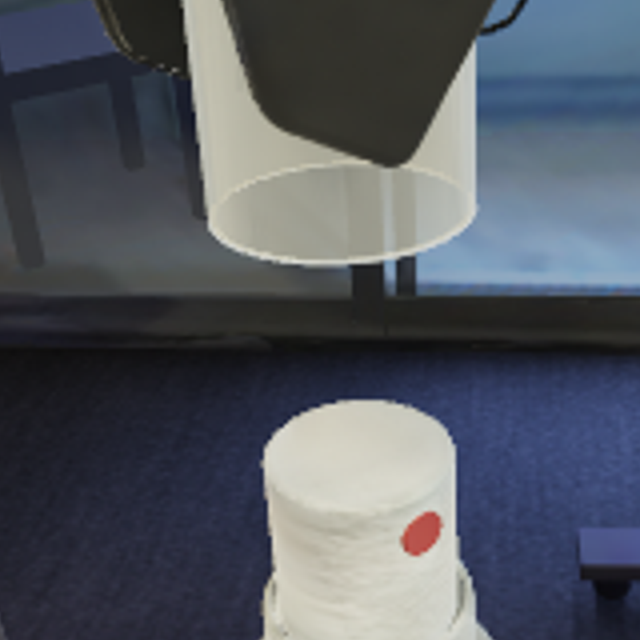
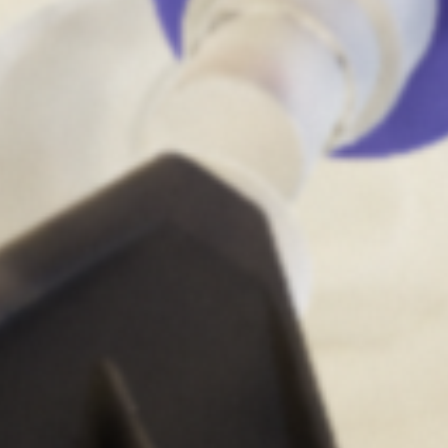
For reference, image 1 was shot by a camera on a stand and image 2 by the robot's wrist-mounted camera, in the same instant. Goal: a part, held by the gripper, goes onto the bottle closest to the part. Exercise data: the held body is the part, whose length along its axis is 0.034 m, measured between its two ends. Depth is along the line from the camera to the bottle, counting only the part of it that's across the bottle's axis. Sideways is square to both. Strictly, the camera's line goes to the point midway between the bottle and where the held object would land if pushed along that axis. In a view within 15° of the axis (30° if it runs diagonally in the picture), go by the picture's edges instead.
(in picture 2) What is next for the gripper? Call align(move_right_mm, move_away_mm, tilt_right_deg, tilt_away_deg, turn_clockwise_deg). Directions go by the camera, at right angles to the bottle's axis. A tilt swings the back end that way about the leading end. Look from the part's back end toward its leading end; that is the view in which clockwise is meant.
align(-2.8, 1.9, -1, -1, 0)
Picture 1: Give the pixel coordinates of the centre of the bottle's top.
(358, 447)
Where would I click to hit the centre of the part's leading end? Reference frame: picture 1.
(342, 209)
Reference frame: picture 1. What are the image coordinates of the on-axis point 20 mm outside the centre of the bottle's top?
(343, 244)
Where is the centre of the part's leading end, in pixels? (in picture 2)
(196, 257)
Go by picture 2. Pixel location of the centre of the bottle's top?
(224, 155)
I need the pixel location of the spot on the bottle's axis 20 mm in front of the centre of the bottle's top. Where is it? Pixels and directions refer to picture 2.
(166, 247)
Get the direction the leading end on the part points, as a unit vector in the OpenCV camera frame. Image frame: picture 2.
[0.31, -0.41, 0.86]
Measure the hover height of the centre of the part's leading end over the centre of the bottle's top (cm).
2.16
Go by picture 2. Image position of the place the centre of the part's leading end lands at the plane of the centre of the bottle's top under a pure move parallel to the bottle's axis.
(256, 156)
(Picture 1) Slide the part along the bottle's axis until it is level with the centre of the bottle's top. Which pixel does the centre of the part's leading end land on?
(358, 426)
